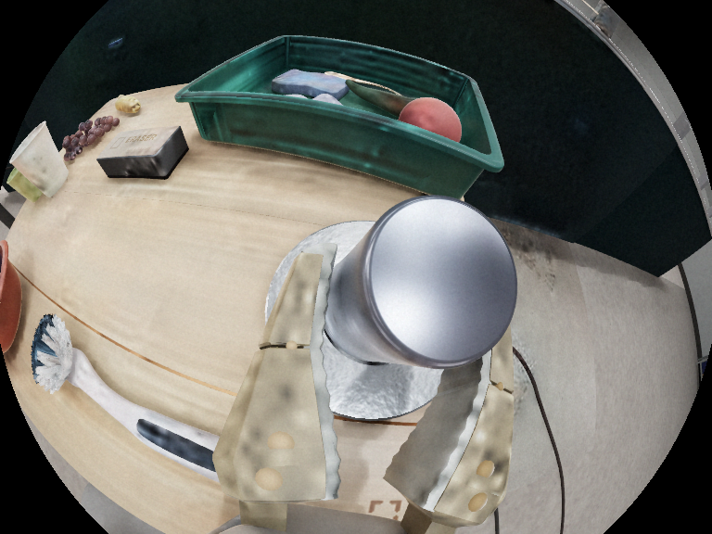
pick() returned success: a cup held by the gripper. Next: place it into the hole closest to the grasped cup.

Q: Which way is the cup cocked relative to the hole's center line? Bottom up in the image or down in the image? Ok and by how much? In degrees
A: 13° up

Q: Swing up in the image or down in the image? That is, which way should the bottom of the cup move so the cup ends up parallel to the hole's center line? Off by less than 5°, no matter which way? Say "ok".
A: down

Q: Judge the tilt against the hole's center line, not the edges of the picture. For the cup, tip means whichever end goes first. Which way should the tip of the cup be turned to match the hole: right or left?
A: Left

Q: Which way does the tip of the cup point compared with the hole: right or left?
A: Right

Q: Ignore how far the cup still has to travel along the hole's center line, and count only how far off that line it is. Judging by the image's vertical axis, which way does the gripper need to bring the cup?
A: Down

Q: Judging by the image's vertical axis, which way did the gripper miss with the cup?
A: Up

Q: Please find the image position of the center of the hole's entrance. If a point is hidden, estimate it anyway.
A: [375, 309]

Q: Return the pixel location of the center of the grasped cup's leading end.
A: [377, 304]

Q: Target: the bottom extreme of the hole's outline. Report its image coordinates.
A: [376, 365]

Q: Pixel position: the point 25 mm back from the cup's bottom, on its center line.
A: [386, 301]

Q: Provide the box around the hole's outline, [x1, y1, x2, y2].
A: [319, 260, 427, 365]

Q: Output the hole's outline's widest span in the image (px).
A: 110

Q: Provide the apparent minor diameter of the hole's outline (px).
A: 103

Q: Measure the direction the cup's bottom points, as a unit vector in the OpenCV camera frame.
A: [-0.11, 0.22, 0.97]

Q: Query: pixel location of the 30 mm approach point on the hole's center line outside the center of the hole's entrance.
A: [387, 295]

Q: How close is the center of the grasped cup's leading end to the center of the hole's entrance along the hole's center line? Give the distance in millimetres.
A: 8.4 mm

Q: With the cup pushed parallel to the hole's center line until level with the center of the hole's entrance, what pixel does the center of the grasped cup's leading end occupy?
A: [374, 308]

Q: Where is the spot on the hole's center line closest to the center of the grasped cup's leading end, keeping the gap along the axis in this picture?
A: [378, 306]

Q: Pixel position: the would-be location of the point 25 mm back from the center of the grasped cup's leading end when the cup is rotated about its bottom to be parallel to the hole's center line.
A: [387, 291]
